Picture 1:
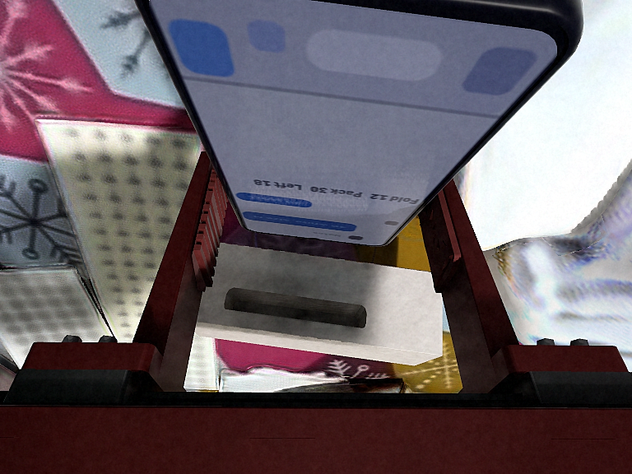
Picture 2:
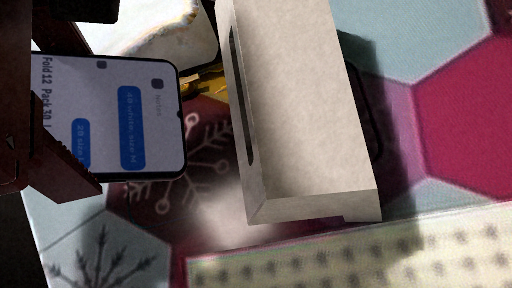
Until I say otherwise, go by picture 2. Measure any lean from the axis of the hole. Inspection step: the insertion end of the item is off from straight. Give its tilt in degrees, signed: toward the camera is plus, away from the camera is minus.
-7°

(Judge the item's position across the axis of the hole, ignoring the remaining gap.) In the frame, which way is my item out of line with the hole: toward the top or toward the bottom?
bottom

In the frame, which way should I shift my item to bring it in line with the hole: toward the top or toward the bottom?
top

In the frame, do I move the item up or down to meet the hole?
up

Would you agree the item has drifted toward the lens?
No

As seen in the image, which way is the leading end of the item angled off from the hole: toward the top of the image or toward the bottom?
bottom
